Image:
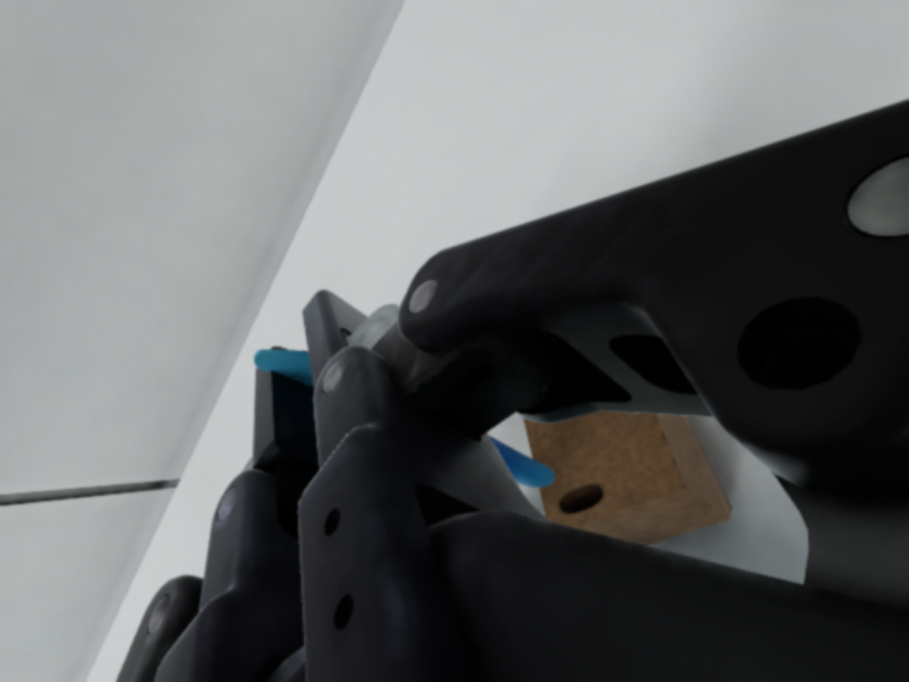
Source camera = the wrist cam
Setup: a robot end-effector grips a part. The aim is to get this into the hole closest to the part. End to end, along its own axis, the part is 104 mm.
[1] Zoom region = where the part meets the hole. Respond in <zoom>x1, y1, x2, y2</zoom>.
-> <zoom>460, 420, 610, 570</zoom>
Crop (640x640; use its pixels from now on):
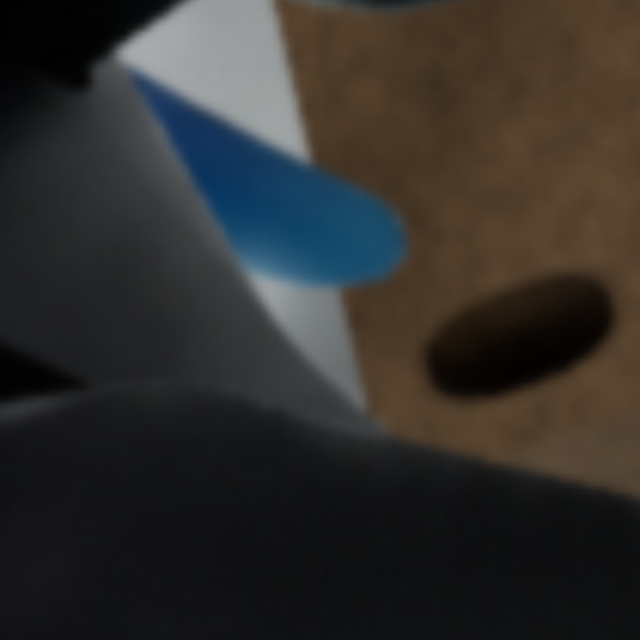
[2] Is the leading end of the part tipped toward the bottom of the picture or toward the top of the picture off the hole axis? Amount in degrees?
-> 0 degrees
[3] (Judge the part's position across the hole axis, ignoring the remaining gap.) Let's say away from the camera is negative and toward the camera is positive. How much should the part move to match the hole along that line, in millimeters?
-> +6.5 mm
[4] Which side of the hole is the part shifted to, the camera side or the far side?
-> The far side, 6.5 mm.
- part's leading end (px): (377, 266)
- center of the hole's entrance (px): (517, 337)
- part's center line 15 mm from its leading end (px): (267, 212)
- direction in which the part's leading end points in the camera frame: [0.64, 0.43, 0.64]
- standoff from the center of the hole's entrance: 11.1 mm
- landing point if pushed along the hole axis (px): (450, 302)
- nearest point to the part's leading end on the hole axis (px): (446, 301)
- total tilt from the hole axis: 0 degrees
